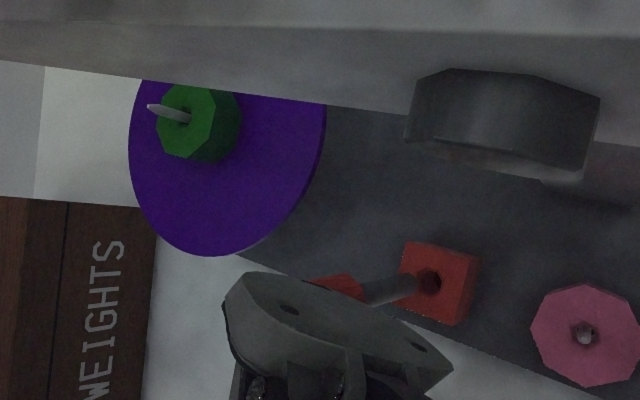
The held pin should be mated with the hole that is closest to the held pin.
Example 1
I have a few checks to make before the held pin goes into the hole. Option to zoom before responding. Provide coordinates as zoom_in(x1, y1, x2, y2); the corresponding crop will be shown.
zoom_in(350, 210, 450, 310)
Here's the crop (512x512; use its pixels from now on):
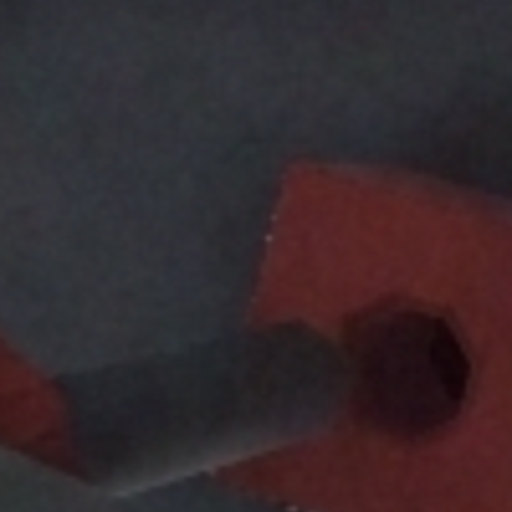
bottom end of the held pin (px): (318, 372)
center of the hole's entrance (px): (402, 372)
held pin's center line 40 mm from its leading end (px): (45, 446)
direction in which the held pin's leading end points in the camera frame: [0.67, -0.01, 0.74]
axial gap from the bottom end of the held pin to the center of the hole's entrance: 16.4 mm
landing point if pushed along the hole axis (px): (377, 359)
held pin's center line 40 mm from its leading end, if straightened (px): (135, 411)
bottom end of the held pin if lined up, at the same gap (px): (344, 385)
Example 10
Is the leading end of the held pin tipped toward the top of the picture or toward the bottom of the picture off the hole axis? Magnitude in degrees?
up, 2°
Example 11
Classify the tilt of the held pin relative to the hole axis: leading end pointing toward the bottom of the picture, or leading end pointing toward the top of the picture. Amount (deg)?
up, 2°
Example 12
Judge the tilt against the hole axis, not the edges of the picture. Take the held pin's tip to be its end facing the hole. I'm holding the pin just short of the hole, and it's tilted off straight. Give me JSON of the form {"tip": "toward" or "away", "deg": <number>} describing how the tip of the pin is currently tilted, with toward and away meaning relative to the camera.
{"tip": "toward", "deg": 12}
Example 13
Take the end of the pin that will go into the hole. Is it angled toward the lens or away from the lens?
Toward the lens
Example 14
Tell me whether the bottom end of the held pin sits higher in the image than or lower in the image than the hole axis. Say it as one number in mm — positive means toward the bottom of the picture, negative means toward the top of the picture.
-1.6
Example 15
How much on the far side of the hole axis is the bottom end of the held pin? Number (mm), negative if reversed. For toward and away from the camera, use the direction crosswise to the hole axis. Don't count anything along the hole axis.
2.1
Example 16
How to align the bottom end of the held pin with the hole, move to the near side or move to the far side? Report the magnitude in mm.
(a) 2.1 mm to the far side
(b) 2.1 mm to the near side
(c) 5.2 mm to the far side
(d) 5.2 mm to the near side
b
